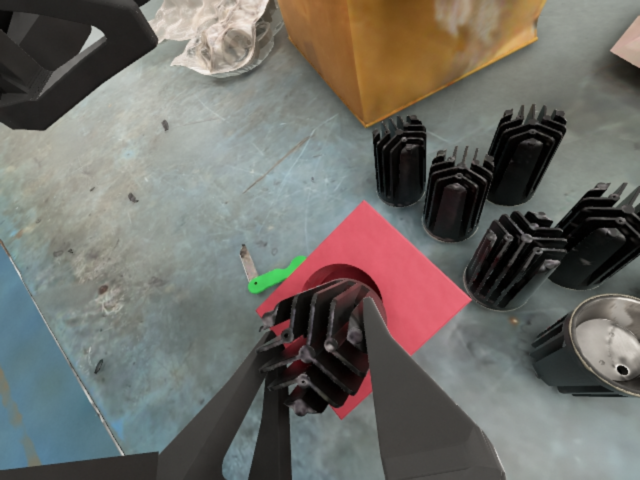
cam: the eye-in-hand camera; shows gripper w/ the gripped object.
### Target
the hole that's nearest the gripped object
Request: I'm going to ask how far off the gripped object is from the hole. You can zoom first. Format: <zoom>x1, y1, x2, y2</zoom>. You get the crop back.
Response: <zoom>220, 200, 440, 420</zoom>
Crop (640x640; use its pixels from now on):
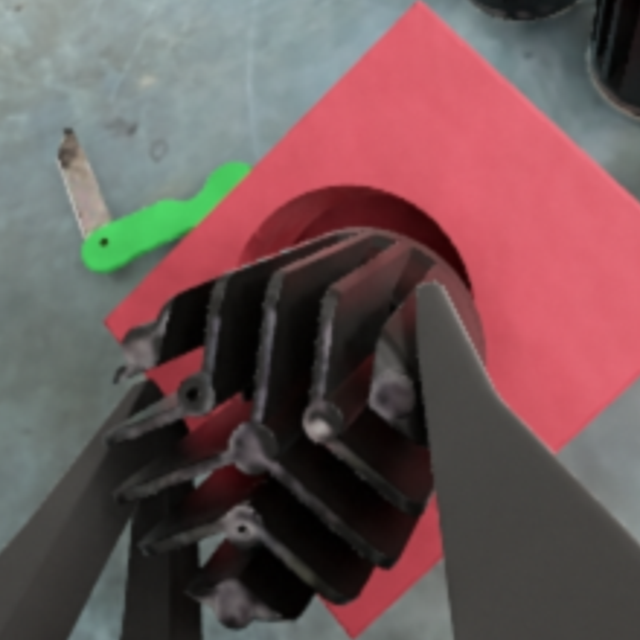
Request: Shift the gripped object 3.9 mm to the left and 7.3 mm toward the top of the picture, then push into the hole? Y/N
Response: No. Swing the gripped object's back end 3.3° toward the top of the picture, pivoting on its leading end. Then make that move, and guide it straight in.
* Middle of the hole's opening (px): (347, 311)
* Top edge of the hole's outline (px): (345, 184)
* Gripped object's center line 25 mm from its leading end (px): (338, 371)
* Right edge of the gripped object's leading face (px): (486, 351)
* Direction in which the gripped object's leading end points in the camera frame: [0.27, 0.08, 0.96]
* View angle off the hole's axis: 13.8°
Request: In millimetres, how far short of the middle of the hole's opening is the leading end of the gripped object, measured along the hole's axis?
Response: Can't tell exactly from nearly end-on: probably 0 to 10 mm. A side view would settle it.
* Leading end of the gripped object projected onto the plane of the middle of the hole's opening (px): (365, 347)
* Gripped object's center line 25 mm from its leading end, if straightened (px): (334, 363)
